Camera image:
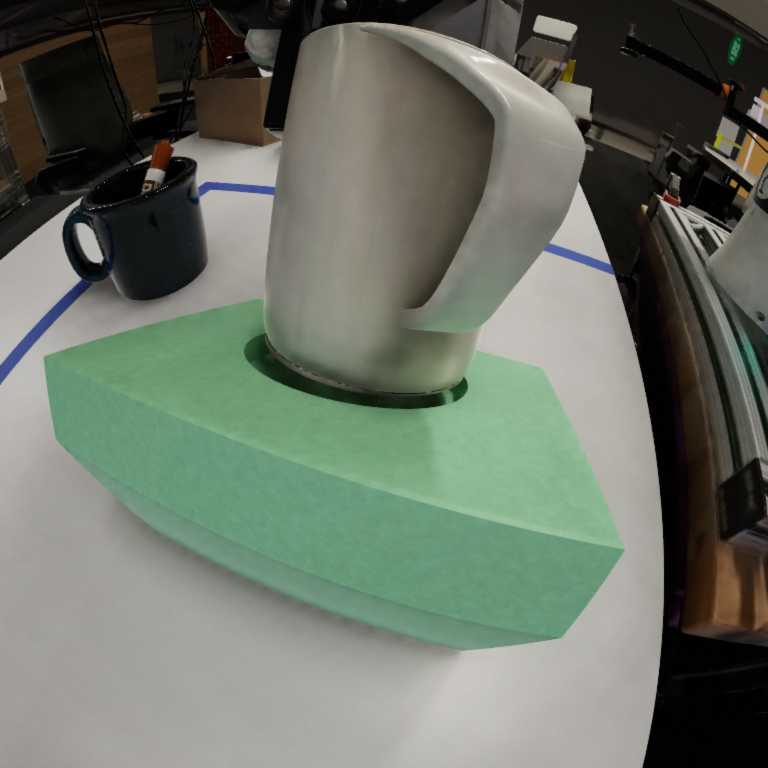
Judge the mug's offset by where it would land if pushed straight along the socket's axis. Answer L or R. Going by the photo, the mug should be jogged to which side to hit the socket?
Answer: L
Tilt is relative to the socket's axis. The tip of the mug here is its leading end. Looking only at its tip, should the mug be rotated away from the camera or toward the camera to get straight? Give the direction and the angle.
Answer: Toward the camera, 7°
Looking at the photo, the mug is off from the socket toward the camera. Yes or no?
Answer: No
